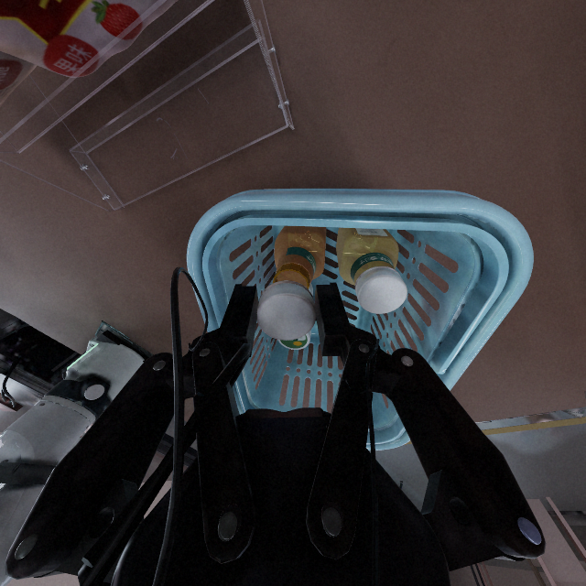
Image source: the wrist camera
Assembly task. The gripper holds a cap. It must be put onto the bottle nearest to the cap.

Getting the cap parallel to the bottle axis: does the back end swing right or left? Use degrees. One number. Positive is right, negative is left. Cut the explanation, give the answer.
-8.8
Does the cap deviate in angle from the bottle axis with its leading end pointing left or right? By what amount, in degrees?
left, 8.8°
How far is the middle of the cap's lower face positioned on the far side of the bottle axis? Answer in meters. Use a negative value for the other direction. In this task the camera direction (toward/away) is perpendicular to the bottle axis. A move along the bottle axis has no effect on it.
-0.0064
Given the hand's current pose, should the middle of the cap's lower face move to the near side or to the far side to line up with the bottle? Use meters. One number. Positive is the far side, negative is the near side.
0.0064
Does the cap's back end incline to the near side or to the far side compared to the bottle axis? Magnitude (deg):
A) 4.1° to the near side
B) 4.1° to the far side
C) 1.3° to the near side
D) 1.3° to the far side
A
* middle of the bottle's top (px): (290, 285)
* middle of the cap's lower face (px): (286, 304)
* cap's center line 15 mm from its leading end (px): (286, 317)
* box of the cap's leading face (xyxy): [259, 280, 313, 325]
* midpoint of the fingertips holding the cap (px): (286, 292)
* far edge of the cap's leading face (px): (280, 324)
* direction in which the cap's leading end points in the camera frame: [-0.02, -0.52, 0.86]
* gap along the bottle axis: 0.0357 m
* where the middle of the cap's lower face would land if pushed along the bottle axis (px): (293, 280)
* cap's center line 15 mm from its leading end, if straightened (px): (282, 317)
